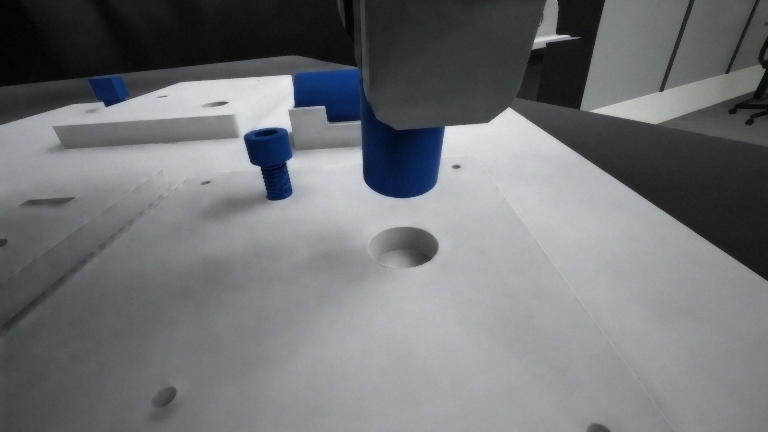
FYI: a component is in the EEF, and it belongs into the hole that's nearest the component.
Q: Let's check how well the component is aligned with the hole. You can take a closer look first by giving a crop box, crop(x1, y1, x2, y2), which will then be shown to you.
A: crop(260, 90, 480, 310)
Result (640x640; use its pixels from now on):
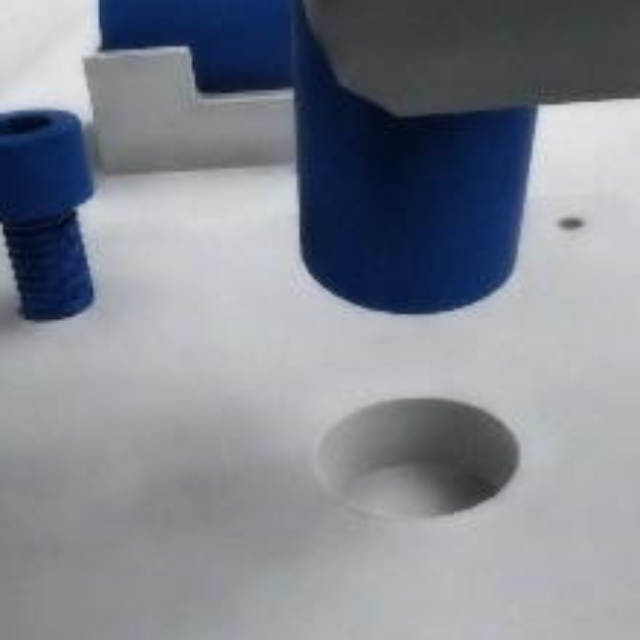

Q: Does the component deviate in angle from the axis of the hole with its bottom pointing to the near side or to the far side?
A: far side

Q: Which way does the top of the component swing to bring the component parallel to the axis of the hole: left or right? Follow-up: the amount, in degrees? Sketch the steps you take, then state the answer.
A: Bottom at (408,250)
10 mm back along its center line: (414,128)
If it were straight, that would be at (403,116)
The difference has a component of 10.7 px right
At about 14.87 px/mm, that's 10.7 / 14.87 = 0.7 mm
Its top leans asin(0.7 / 10) = 4° that way, so its bottom points left
=> left, 4°

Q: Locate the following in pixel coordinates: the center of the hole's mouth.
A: (415,451)

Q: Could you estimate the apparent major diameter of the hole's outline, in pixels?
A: 202 px

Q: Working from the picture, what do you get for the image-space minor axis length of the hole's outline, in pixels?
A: 119 px

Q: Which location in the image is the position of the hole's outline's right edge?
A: (518,447)

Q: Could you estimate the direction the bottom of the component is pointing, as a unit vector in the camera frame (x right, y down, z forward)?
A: [-0.01, 0.73, 0.68]

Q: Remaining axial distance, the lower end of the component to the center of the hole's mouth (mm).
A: 18.0 mm

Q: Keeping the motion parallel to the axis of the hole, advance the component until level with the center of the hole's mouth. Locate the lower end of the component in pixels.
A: (415,451)

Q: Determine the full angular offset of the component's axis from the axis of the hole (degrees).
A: 13°
